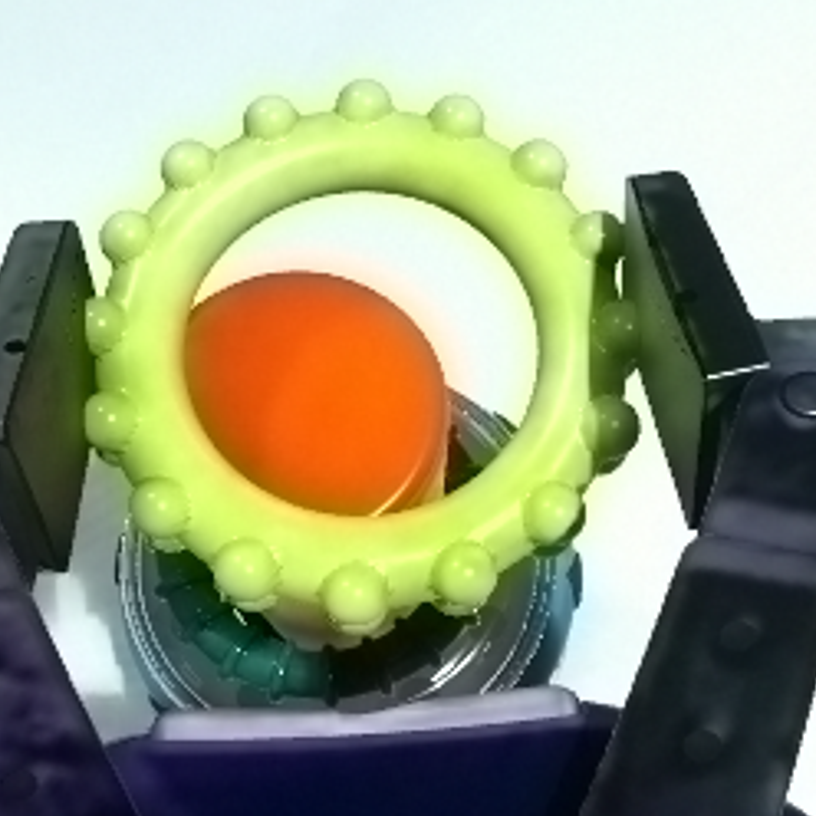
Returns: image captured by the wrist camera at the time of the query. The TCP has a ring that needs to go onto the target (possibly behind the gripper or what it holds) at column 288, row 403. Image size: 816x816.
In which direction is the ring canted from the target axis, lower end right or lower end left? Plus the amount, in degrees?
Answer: 0°

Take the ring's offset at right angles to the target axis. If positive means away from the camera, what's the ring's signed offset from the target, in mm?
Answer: +0.8 mm

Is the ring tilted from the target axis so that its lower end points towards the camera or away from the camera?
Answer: Away

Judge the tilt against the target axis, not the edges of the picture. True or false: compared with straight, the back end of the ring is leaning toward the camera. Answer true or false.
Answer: true

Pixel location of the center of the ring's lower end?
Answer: x=362, y=365

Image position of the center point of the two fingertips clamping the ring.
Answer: x=351, y=234

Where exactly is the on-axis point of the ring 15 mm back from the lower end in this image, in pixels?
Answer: x=357, y=326

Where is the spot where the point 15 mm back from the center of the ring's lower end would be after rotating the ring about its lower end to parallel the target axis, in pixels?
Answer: x=355, y=319

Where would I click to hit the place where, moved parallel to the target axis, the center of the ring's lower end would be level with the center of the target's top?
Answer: x=364, y=380
